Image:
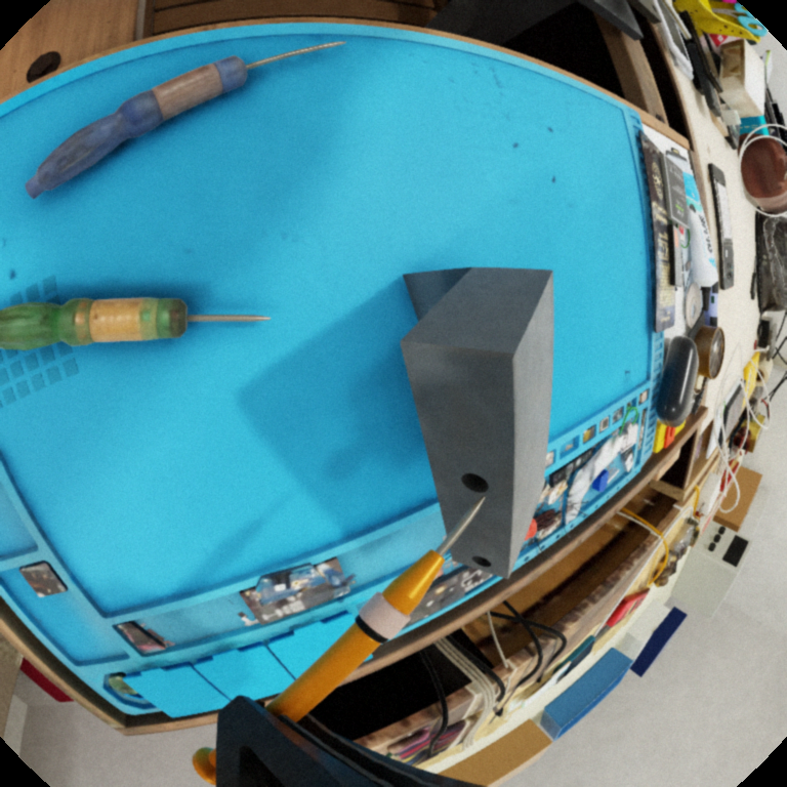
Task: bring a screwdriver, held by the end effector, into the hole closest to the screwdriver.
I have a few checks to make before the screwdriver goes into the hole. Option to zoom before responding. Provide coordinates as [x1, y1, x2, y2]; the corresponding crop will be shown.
[370, 400, 540, 570]
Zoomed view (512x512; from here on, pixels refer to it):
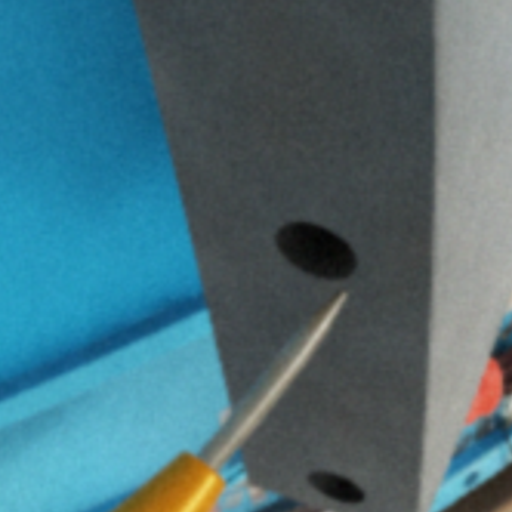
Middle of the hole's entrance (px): (315, 251)
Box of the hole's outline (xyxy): [275, 222, 357, 279]
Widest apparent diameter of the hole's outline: 87 px
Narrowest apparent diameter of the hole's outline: 48 px
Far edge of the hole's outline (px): (306, 272)
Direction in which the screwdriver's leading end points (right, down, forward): [0.65, -0.70, 0.31]
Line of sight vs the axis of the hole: 57°
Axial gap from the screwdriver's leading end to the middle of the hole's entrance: 0.0018 m
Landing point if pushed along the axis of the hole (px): (351, 275)
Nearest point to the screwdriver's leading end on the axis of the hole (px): (307, 267)
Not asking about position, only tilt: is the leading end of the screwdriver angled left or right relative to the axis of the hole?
Right
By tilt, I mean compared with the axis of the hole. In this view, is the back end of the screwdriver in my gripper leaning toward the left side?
Yes
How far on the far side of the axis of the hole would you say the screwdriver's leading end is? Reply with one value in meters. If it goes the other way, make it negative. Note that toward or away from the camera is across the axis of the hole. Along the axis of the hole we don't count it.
0.0010
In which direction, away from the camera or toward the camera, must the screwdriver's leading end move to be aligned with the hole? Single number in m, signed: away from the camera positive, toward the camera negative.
-0.0010
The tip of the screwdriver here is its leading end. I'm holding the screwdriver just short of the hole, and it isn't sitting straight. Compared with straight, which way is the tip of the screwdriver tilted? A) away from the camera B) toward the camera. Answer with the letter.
B
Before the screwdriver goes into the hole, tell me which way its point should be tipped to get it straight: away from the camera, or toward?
Away
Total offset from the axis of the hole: 0.0037 m
